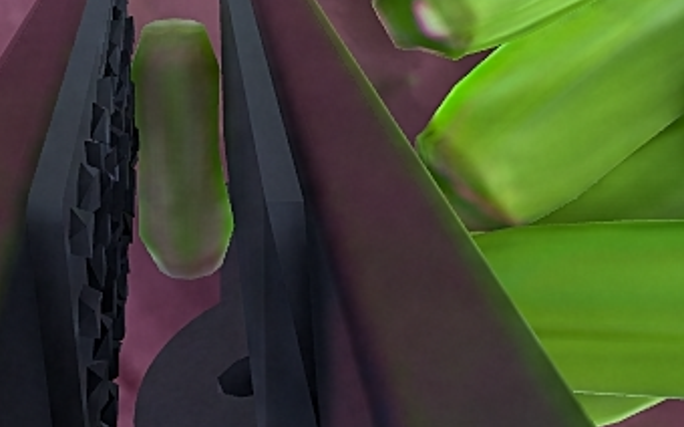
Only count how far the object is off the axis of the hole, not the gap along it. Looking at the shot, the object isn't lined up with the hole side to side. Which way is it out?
Left

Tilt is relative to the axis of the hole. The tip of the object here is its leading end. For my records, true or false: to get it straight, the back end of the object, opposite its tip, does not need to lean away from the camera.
False

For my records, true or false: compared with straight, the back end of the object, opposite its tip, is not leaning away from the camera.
True

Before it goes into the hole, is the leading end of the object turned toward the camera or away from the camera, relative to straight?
away

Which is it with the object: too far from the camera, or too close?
Too far from the camera, 5.4 mm.

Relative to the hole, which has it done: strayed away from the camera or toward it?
away

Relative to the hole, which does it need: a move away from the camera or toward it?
toward

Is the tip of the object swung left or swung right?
It's swung left.

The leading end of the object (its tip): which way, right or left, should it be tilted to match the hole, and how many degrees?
Right, 12°

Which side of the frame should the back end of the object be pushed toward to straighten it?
Left
